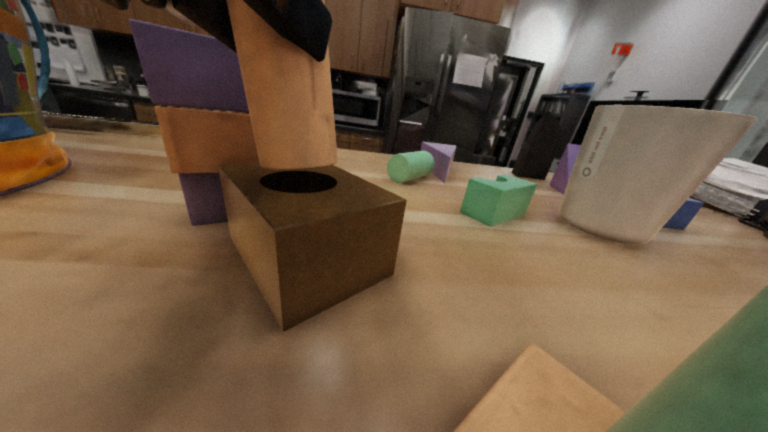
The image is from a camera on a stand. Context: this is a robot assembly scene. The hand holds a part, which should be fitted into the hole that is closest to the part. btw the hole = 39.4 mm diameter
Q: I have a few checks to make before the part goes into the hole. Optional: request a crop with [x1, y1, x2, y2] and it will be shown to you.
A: [190, 0, 460, 270]
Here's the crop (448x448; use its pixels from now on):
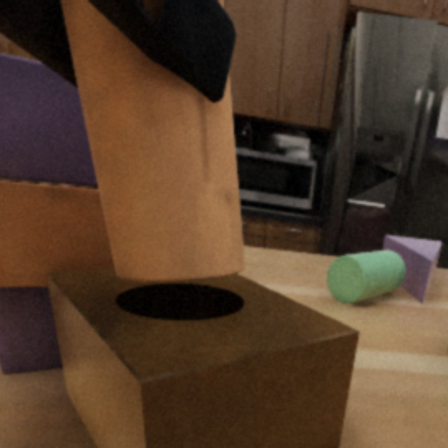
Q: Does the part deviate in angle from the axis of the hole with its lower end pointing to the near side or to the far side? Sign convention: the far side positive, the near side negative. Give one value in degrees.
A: -6
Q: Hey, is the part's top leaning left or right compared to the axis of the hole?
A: Left
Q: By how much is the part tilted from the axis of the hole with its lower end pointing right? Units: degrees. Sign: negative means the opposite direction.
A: +6
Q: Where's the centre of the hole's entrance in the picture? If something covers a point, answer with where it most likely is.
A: (183, 299)
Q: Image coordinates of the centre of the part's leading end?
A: (184, 271)
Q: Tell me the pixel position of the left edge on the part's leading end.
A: (117, 275)
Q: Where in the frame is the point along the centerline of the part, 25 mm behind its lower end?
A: (172, 185)
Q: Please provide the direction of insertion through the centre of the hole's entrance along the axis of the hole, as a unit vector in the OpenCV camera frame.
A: [-0.12, 0.90, 0.42]
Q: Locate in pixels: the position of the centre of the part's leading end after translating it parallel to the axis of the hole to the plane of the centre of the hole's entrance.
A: (184, 299)
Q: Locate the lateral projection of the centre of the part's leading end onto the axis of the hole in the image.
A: (182, 271)
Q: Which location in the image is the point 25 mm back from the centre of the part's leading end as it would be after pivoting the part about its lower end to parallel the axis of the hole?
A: (181, 185)
